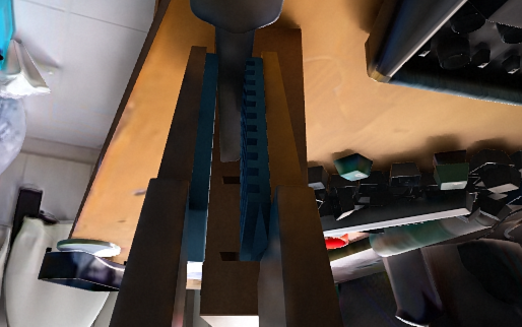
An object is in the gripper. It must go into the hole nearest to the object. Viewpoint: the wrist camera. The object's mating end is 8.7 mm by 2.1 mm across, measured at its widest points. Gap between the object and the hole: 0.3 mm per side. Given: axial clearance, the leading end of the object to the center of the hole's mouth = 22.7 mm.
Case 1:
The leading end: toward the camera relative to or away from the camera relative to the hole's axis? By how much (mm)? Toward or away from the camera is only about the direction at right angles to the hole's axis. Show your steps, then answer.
Leading end at [229, 160], hole at [236, 180]
Gap along the axis ≈ 22.7 mm
Pushed straight in, it lands at [234, 188]
Its miss has a component of 8.1 px toward the camera
Scale that way ≈ 2.9 px/mm
Offset = 8.1 / 2.9 = 2.8 mm
=> toward, 2.8 mm

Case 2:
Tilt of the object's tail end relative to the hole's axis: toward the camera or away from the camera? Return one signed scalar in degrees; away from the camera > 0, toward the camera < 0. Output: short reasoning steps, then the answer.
Leading end at [229, 160]
30 mm back along its center line: [235, 66]
If it were straight, that would be at [222, 107]
The difference has a component of 46.7 px away from the camera
At about 3.66 px/mm, that's 46.7 / 3.66 = 12.8 mm
Its tail end leans asin(12.8 / 30) = 25° that way, so its leading end points toward the camera
=> 25

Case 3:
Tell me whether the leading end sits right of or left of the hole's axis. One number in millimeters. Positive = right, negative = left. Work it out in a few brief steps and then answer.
Leading end at [229, 160], hole at [236, 180]
Gap along the axis ≈ 22.7 mm
Pushed straight in, it lands at [234, 188]
Its miss has a component of 3.4 px left
Scale that way ≈ 3.08 px/mm
Offset = 3.4 / 3.08 = 1.1 mm
=> -1.1

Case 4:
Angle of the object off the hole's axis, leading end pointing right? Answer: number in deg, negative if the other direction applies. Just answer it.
-8
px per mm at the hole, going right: 3.1
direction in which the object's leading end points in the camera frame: [-0.07, 0.79, 0.61]
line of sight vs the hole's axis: 21°
